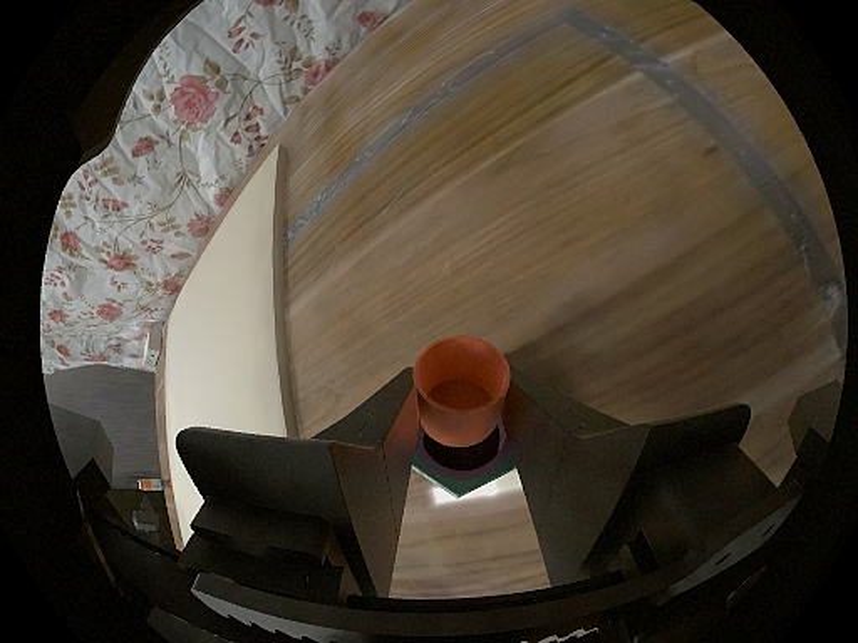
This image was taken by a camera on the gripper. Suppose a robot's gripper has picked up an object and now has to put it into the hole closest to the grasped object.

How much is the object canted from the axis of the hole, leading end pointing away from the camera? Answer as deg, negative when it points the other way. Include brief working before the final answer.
Leading end at (458, 411)
20 mm back along its center line: (461, 380)
If it were straight, that would be at (459, 391)
The difference has a component of 12.0 px away from the camera
At about 3.04 px/mm, that's 12.0 / 3.04 = 3.9 mm
Its back end leans asin(3.9 / 20) = 11° that way, so its leading end points towards the camera
=> -11
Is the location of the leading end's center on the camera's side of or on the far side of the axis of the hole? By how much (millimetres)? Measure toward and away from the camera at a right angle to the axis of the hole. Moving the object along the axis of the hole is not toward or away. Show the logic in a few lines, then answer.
Leading end at (458, 411), hole at (463, 428)
Gap along the axis ≈ 7.1 mm
Pushed straight in, it lands at (458, 417)
Its miss has a component of 10.9 px away from the camera
Scale that way ≈ 2.54 px/mm
Offset = 10.9 / 2.54 = 4.3 mm
=> Far side, 4.3 mm
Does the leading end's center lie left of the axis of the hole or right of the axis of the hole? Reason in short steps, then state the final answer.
Leading end at (458, 411), hole at (463, 428)
Gap along the axis ≈ 7.1 mm
Pushed straight in, it lands at (458, 417)
Its miss has a component of 5.8 px left
Scale that way ≈ 2.68 px/mm
Offset = 5.8 / 2.68 = 2.2 mm
=> Left
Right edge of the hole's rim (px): (505, 431)
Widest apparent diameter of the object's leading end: 79 px
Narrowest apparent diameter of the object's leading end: 69 px
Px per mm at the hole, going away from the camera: 2.6
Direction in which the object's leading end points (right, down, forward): [0.03, 0.70, 0.71]
